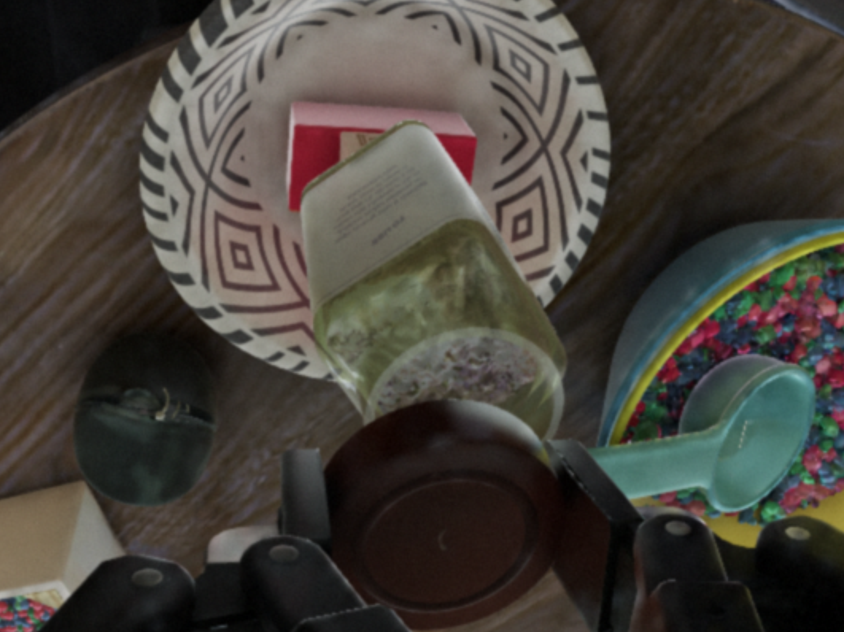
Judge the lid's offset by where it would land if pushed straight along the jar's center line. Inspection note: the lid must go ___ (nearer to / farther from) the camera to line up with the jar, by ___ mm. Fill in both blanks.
Nearer to, 8.8 mm
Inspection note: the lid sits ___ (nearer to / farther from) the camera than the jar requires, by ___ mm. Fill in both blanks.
Farther from, 8.8 mm
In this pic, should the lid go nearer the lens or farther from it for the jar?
Nearer
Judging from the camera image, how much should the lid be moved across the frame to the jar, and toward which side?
9.9 mm toward the right
